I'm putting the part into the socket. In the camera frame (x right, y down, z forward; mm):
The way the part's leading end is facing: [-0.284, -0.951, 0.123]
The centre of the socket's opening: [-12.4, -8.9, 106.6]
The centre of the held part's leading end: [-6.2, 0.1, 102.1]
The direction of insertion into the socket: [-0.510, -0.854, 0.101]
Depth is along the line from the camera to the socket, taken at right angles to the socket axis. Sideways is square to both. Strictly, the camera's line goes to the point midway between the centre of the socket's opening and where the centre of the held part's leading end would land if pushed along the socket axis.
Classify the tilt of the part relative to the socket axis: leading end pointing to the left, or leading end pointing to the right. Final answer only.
Right
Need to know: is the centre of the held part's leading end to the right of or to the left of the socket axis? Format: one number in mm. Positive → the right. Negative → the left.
0.5
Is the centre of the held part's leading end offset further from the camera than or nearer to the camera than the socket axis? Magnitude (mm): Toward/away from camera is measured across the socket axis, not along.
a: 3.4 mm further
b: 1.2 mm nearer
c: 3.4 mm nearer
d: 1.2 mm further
c
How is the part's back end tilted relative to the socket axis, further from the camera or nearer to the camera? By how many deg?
1° nearer
